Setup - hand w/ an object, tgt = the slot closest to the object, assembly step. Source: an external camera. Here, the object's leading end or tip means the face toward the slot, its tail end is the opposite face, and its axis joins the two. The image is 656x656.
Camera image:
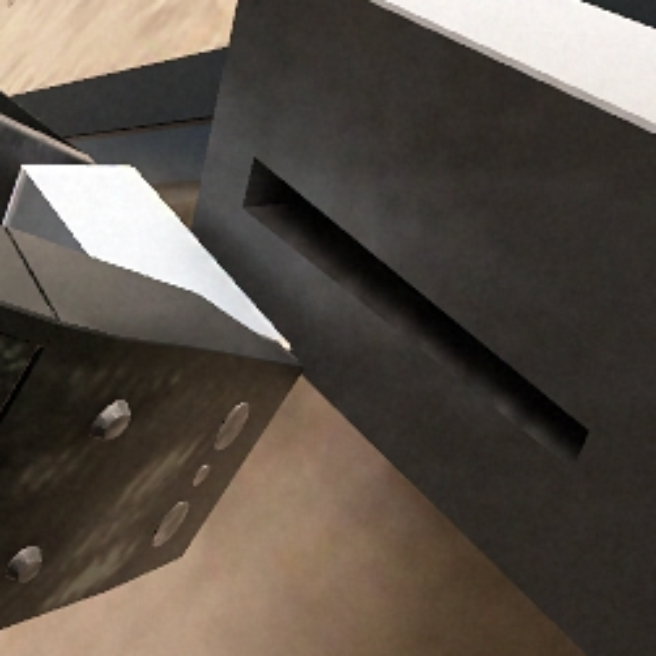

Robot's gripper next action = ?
Tilt the object's tail end 9 degrees toward the bottom of the picture, pivoting on its leading end. Move the object 7.6 mm toward the bottom of the picture and 30.8 mm to the near side. Then push it straight in.
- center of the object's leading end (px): x=201, y=247
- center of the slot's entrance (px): x=385, y=285
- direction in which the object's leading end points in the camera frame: [0.88, 0.07, 0.48]
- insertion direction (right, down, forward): [0.87, -0.09, 0.48]
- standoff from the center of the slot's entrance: 3.0 mm
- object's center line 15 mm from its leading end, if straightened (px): x=101, y=259
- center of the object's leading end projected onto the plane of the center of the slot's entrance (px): x=220, y=244
